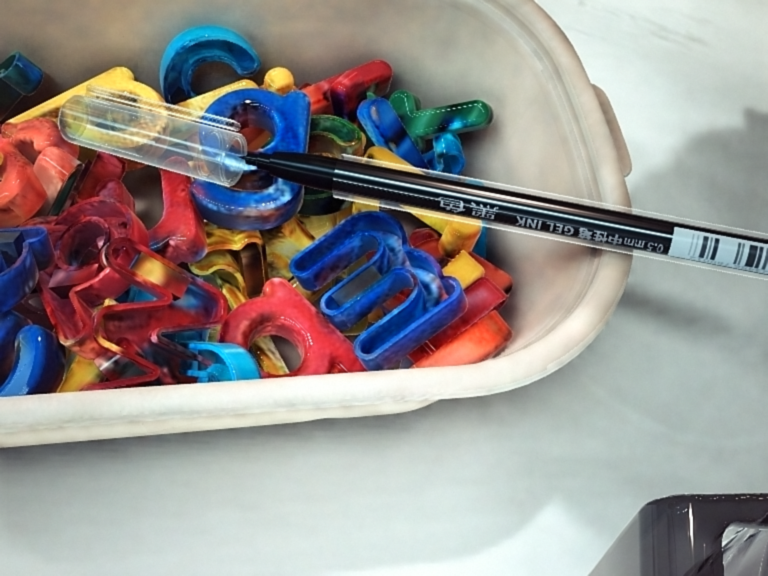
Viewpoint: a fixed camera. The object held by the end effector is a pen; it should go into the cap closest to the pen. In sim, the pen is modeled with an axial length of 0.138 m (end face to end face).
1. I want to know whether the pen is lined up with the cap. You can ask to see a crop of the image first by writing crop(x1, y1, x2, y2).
crop(170, 70, 380, 280)
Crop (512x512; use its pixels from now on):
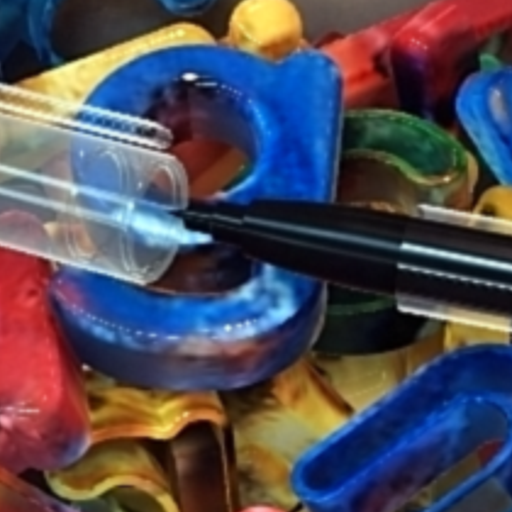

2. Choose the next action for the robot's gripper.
Tilt the pen's tail end 4 degrees toward the bottom of the picture and 6 degrees nearer to the camera, pivoting on its leading end. Shift the pen 2.5 mm further from the camera. Then push it straight in.
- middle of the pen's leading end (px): (164, 210)
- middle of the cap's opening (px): (159, 220)
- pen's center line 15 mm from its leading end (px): (350, 246)
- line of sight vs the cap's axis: 65 degrees
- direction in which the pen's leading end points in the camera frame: [-0.97, -0.20, 0.13]
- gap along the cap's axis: 1.4 mm
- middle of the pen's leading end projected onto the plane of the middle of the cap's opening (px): (148, 206)
